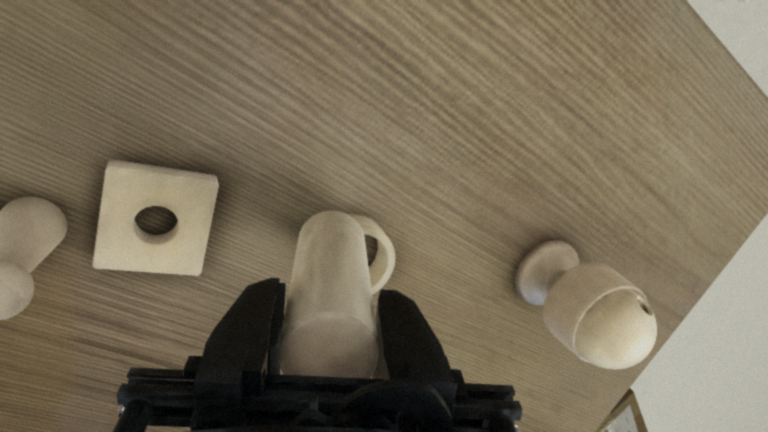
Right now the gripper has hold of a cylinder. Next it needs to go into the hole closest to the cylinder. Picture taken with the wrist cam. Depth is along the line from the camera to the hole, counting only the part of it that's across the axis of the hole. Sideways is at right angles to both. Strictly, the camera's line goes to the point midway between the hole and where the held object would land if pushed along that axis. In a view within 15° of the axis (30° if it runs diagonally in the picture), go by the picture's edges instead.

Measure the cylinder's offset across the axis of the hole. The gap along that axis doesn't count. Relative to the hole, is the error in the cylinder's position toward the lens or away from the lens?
Toward the lens
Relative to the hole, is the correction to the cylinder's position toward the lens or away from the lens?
Away from the lens
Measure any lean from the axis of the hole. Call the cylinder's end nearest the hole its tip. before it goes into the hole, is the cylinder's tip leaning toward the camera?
no
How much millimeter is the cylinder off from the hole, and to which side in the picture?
4 mm to the left
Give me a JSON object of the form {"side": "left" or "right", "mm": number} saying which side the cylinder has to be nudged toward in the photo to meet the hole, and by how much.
{"side": "right", "mm": 4}
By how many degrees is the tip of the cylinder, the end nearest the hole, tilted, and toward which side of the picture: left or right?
11° to the right
